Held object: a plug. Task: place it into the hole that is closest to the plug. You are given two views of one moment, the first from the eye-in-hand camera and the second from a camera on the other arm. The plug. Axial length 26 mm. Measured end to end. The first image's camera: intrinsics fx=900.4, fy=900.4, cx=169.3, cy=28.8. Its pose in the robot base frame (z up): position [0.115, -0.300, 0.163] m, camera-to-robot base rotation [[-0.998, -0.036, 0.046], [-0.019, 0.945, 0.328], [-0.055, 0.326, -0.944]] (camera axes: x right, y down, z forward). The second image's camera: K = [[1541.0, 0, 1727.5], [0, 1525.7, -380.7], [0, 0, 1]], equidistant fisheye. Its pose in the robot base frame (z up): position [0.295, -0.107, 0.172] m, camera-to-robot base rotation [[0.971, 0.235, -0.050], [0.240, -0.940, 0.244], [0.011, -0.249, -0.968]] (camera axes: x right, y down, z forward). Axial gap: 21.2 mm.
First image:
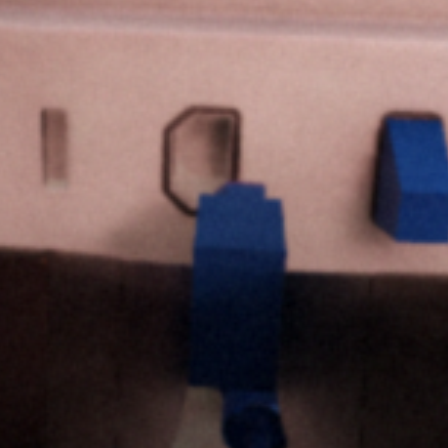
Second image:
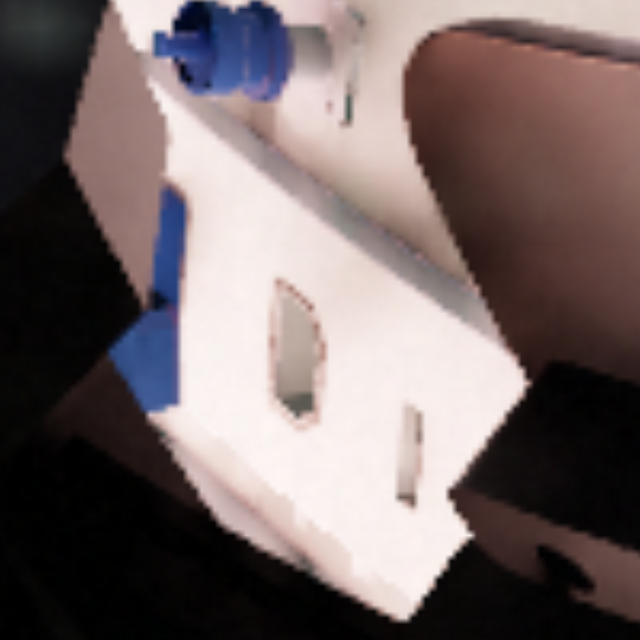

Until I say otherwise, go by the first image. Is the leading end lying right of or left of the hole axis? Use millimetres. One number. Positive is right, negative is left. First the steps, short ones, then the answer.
Leading end at (237, 229), hole at (200, 162)
Gap along the axis ≈ 21.2 mm
Pushed straight in, it lands at (235, 167)
Its miss has a component of 34.6 px right
Scale that way ≈ 5.48 px/mm
Offset = 34.6 / 5.48 = 6.3 mm
Answer: 6.3
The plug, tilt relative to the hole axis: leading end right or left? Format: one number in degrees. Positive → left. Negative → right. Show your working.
Leading end at (237, 229)
20 mm back along its center line: (236, 296)
If it were straight, that would be at (239, 306)
The difference has a component of 3.3 px left
At about 7.2 px/mm, that's 3.3 / 7.2 = 0.5 mm
Its back end leans asin(0.5 / 20) = 1° that way, so its leading end points right
Answer: -1
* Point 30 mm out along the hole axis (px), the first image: (196, 255)
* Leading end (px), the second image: (167, 351)
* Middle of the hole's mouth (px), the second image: (295, 361)
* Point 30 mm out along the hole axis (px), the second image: (144, 383)
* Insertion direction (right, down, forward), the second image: [-0.01, 0.25, 0.97]
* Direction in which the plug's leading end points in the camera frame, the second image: [-0.01, 0.17, 0.99]
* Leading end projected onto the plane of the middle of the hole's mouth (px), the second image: (272, 337)
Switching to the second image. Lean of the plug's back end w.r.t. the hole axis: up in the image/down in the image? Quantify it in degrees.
Down, 5 deg
